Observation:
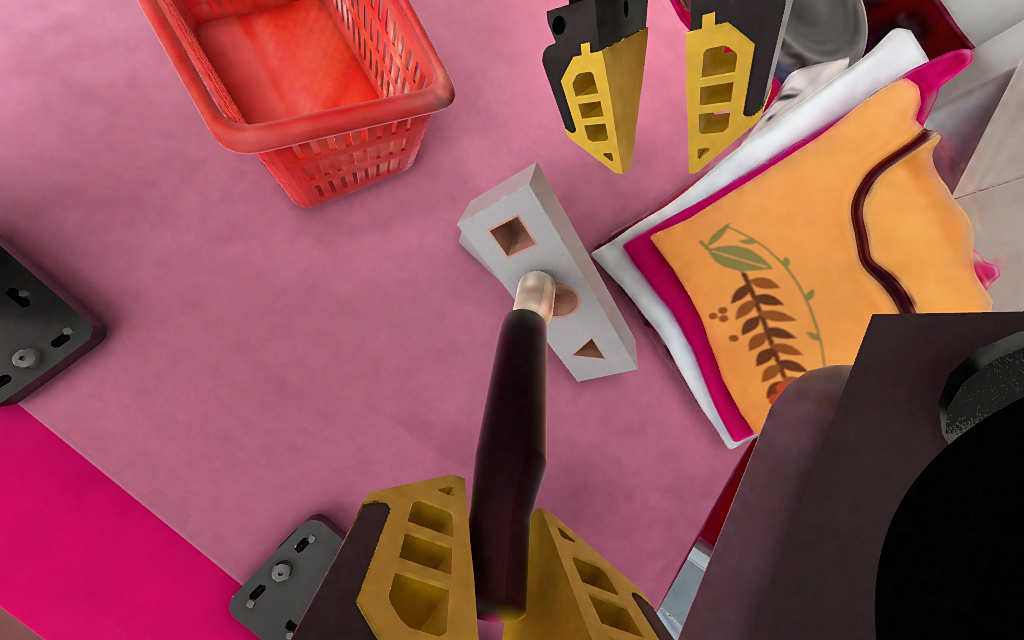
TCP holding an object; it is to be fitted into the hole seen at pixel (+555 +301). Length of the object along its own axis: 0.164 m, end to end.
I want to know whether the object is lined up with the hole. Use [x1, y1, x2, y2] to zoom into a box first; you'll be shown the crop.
[450, 190, 650, 390]
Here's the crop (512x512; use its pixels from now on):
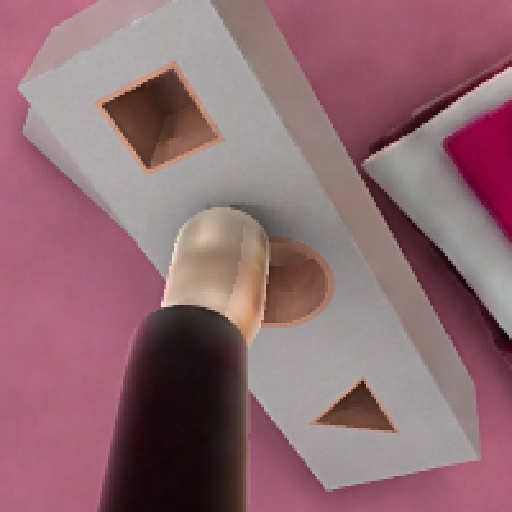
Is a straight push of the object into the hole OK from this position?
Not yet. Swing the object's rear end 4° left and 12° away from the camera, pivoting on its leading end. Move the object 13.9 mm right and 13.7 mm away from the camera. Then guide it straight in.
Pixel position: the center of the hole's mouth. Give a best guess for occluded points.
(270, 284)
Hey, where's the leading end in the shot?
(221, 247)
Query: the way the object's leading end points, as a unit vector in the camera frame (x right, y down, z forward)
[0.10, -0.54, 0.83]
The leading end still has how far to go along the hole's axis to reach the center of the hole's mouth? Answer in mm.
4.9 mm
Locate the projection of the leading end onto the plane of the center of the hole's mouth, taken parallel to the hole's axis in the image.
(224, 235)
